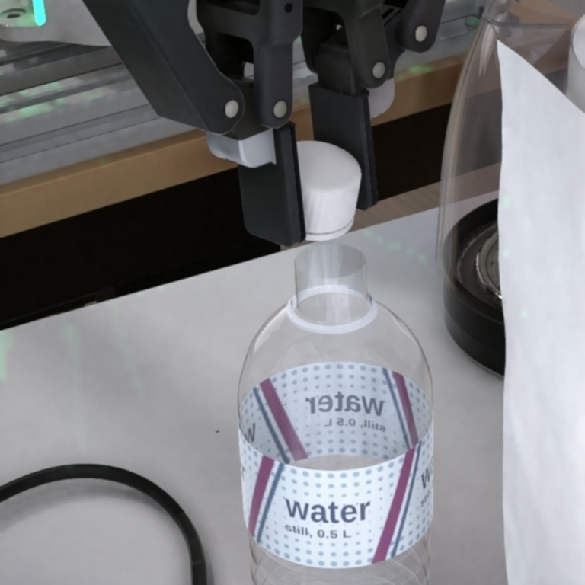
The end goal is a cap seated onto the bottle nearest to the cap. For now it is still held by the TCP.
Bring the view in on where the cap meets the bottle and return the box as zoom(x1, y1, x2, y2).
zoom(230, 110, 450, 330)
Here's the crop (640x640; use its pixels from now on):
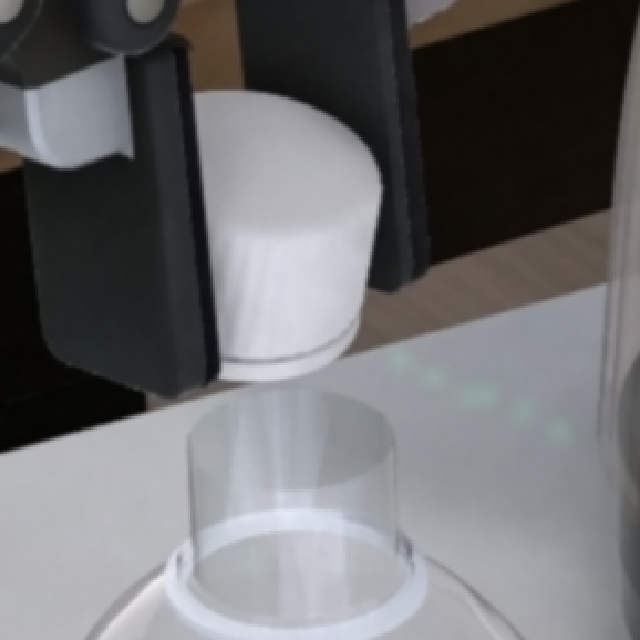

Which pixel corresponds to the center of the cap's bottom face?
(230, 300)

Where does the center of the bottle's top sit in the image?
(290, 438)

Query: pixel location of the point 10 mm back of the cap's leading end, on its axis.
(243, 224)

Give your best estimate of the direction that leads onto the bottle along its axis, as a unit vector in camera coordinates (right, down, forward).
[0.04, 0.87, 0.50]

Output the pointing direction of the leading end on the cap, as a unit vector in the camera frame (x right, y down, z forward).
[-0.13, 0.76, 0.63]

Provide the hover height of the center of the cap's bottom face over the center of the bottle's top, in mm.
15

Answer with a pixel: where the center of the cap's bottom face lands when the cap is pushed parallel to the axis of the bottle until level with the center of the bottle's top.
(234, 425)

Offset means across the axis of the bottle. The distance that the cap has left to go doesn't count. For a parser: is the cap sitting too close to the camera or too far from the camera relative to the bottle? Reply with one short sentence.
It is too far from the camera.

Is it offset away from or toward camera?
Away

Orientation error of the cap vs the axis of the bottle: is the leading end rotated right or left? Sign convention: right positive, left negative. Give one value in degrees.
-10

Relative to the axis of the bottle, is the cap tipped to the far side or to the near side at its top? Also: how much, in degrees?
10° to the near side

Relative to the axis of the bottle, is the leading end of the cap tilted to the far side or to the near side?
far side
